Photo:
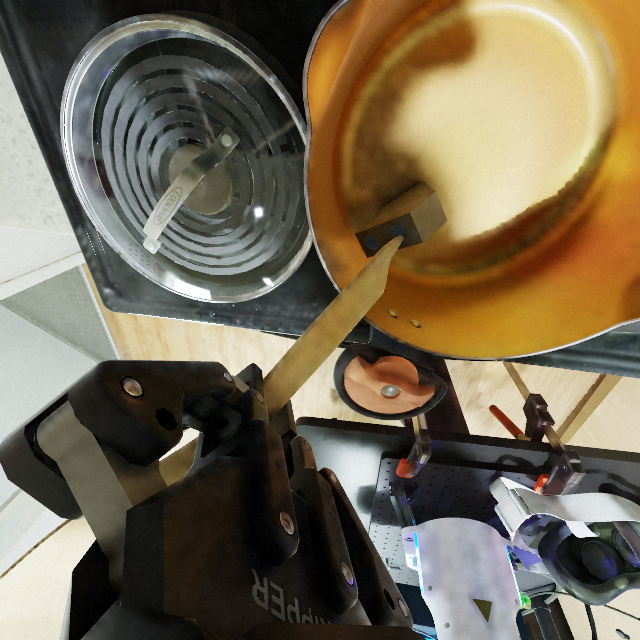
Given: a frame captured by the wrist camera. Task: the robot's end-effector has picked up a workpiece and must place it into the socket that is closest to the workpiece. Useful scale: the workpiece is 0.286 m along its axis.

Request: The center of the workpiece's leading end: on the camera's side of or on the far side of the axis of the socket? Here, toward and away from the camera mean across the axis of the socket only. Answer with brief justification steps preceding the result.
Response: Leading end at (400, 237), socket at (398, 233)
Gap along the axis ≈ 5.1 mm
Pushed straight in, it lands at (404, 233)
Its miss has a component of 4.7 px towards the camera
Scale that way ≈ 1.1 px/mm
Offset = 4.7 / 1.1 = 4.3 mm
Final answer: camera's side

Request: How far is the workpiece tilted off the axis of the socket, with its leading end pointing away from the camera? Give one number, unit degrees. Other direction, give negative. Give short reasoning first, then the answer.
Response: If it were straight, the workpiece would be seen about 42° from end-on
It's seen about 46° from end-on
Its rear end leans 46 - 42 = 4° away from the camera, so its leading end points towards the camera
Final answer: -4

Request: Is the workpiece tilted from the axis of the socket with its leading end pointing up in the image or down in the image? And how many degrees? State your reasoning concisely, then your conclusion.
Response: Leading end at (400, 237)
50 mm back along its center line: (360, 280)
If it were straight, that would be at (357, 273)
The difference has a component of 7.6 px down in the image
At about 1.55 px/mm, that's 7.6 / 1.55 = 4.9 mm
Its rear end leans asin(4.9 / 50) = 6° that way, so its leading end points up in the image
Final answer: up, 6°
